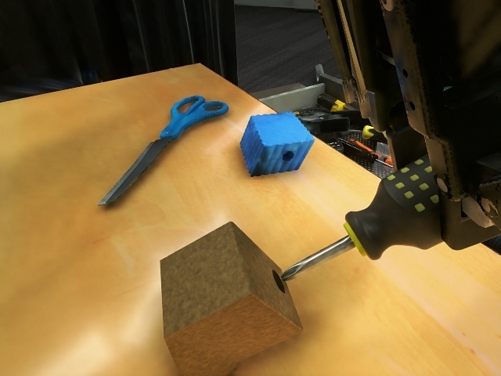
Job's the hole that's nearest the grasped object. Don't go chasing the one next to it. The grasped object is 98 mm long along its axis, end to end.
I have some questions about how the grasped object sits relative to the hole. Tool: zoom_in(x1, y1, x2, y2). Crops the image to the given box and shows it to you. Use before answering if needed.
zoom_in(260, 220, 360, 320)
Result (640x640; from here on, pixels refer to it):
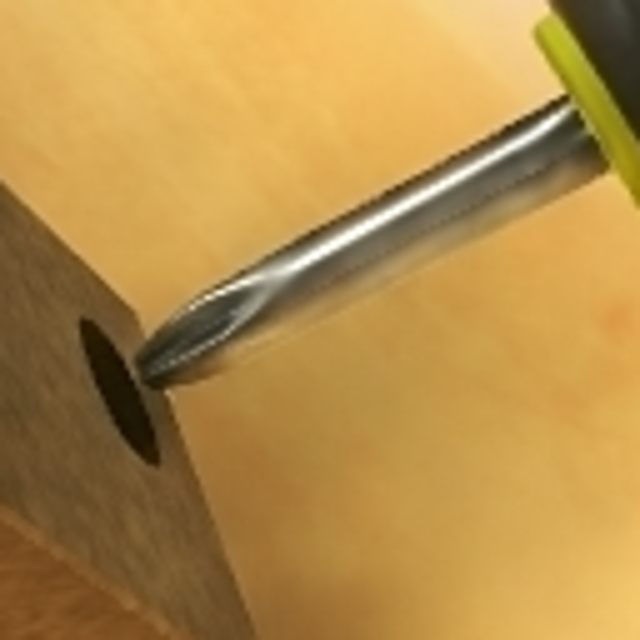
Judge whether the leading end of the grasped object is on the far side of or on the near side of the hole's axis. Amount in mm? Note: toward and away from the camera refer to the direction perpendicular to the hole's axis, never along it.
0.4 mm to the near side
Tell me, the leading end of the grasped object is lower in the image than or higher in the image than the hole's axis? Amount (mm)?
0.5 mm higher
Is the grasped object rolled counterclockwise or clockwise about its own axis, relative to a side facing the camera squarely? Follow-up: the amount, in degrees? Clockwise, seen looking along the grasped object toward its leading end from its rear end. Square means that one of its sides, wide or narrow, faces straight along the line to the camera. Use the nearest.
Can't tell exactly from this view: somewhere between 31° clockwise and 2° clockwise. I'd look again from closer, or from another side.
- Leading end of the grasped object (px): [142, 374]
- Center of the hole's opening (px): [119, 392]
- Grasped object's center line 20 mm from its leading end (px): [381, 246]
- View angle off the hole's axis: 77°
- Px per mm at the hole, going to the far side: 3.1
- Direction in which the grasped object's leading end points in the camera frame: [-0.85, 0.51, 0.17]
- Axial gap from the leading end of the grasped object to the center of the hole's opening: 2.2 mm
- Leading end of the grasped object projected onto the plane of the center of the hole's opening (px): [116, 387]
